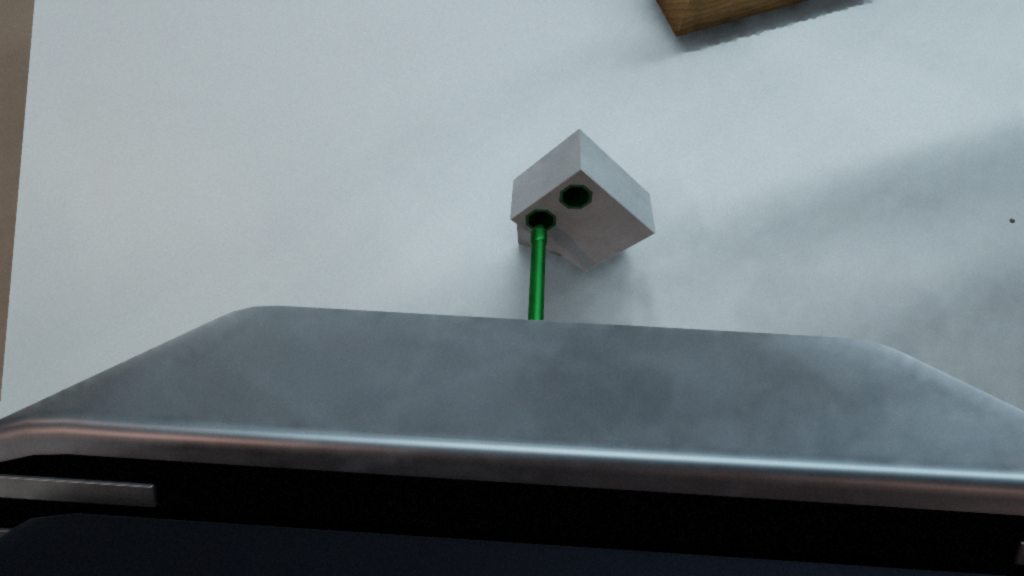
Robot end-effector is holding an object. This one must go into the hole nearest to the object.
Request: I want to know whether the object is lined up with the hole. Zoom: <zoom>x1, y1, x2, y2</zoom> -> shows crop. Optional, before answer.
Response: <zoom>470, 180, 580, 290</zoom>
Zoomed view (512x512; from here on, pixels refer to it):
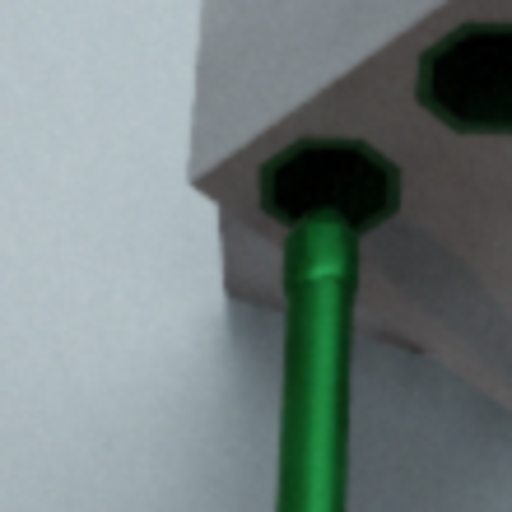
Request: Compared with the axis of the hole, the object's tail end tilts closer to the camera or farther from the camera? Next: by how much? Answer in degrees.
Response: 5 deg farther
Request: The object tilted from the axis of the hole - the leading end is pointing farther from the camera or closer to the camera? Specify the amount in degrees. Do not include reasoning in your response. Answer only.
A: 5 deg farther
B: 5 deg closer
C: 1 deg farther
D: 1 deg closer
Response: B
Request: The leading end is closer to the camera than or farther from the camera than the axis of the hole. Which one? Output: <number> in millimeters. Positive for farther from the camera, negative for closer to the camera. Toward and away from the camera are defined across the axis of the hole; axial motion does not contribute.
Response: -1.7
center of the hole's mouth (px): (329, 189)
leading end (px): (323, 214)
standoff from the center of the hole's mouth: 4.5 mm
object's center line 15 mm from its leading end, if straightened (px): (318, 355)
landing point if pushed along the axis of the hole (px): (324, 174)
